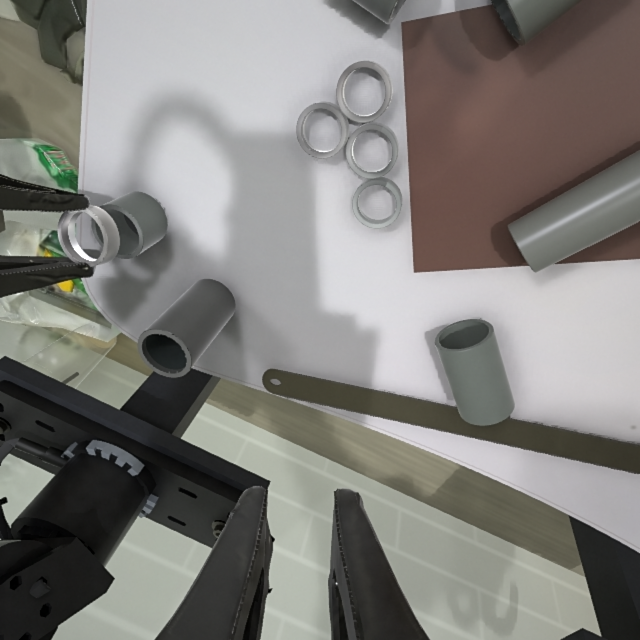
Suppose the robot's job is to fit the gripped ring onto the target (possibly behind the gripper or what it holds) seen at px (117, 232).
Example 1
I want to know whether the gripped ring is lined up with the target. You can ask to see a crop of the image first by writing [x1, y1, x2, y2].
[30, 170, 160, 300]
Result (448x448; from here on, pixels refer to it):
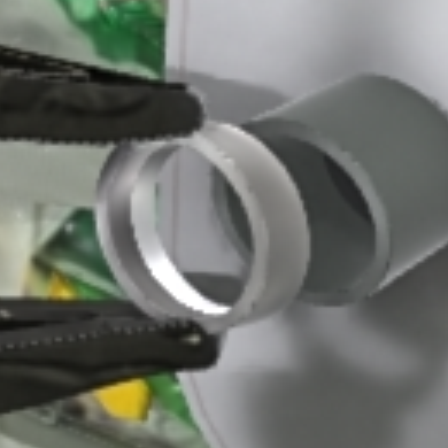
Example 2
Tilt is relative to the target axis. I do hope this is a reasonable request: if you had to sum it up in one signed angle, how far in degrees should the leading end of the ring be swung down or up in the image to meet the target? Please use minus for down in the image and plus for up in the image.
+13°
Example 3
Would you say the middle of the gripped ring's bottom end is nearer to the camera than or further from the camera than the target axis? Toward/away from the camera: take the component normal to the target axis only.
Further
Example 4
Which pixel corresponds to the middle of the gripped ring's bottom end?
(225, 224)
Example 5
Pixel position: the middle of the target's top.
(299, 216)
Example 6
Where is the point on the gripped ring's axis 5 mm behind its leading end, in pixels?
(196, 229)
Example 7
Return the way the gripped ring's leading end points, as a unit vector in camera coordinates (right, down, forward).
[0.28, -0.30, 0.91]
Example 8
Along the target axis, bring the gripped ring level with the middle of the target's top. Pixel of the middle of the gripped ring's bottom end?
(250, 211)
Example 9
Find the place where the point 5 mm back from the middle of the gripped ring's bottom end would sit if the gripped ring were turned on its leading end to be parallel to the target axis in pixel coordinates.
(200, 238)
